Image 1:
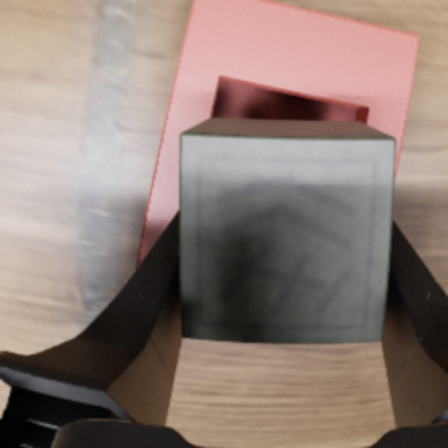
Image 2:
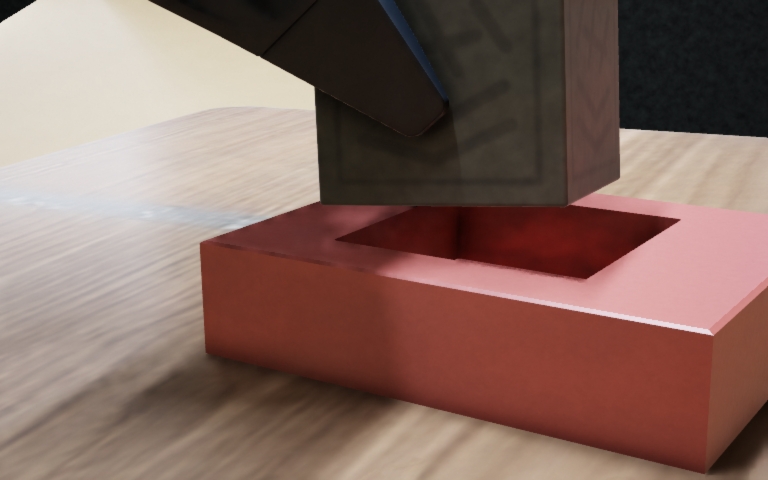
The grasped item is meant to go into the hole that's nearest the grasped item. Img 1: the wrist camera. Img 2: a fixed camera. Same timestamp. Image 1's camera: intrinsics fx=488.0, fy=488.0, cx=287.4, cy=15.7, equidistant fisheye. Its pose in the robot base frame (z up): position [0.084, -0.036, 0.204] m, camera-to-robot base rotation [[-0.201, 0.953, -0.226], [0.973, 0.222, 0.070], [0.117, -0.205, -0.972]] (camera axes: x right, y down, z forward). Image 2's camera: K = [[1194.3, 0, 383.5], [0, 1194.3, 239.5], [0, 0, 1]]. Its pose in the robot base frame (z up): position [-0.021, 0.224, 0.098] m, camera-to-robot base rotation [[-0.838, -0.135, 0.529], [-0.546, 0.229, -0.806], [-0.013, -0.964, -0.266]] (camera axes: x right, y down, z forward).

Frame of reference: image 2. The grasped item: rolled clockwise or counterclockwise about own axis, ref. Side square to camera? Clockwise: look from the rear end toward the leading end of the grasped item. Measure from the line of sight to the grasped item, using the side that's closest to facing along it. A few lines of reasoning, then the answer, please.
Across its leading end, its midline runs from (366, 191) to (596, 192)
Square to the camera, that would run from (356, 196) to (598, 187)
So it's rolled about 19° clockwise
So: clockwise
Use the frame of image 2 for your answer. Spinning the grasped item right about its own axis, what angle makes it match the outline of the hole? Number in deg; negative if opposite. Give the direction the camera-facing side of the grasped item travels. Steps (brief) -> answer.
Across its leading end, its midline runs from (366, 191) to (596, 192)
Matched to the hole, that would run from (376, 189) to (589, 195)
So it's rolled about 10° right
So: -10
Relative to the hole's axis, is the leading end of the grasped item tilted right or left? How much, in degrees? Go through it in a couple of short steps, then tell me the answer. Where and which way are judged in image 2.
Leading end at (476, 192)
30 mm back along its center line: (472, 60)
If it were straight, that would be at (477, 61)
The difference has a component of 5.6 px left
At about 4.45 px/mm, that's 5.6 / 4.45 = 1.3 mm
Its rear end leans asin(1.3 / 30) = 2° that way, so its leading end points right
So: right, 2°
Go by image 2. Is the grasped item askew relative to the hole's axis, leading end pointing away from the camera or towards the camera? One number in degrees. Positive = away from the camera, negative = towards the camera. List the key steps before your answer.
Leading end at (476, 192)
30 mm back along its center line: (472, 60)
If it were straight, that would be at (477, 61)
The difference has a component of 1.9 px away from the camera
At about 0.55 px/mm, that's 1.9 / 0.55 = 3.5 mm
Its rear end leans asin(3.5 / 30) = 7° that way, so its leading end points towards the camera
So: -7
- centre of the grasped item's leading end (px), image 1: (283, 199)
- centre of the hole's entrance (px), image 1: (278, 173)
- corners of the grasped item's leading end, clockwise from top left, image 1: (209, 117), (361, 121), (354, 272), (208, 269)
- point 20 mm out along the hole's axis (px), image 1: (285, 180)
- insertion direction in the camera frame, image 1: [-0.12, 0.21, 0.97]
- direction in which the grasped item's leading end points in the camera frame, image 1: [-0.02, 0.14, 0.99]
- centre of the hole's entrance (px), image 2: (511, 229)
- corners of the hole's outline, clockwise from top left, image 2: (332, 239), (458, 190), (682, 219), (583, 281)
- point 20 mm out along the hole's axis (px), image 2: (513, 143)
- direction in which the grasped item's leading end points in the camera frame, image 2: [0.04, 0.99, 0.15]
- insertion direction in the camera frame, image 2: [0.01, 0.96, 0.27]
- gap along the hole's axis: 8.4 mm
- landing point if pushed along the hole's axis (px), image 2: (476, 227)
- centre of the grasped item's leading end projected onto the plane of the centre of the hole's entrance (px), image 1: (280, 195)
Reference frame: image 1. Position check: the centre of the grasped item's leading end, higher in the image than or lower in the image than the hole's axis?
lower
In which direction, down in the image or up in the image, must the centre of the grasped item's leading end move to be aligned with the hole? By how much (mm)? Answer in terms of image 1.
up, 8.3 mm
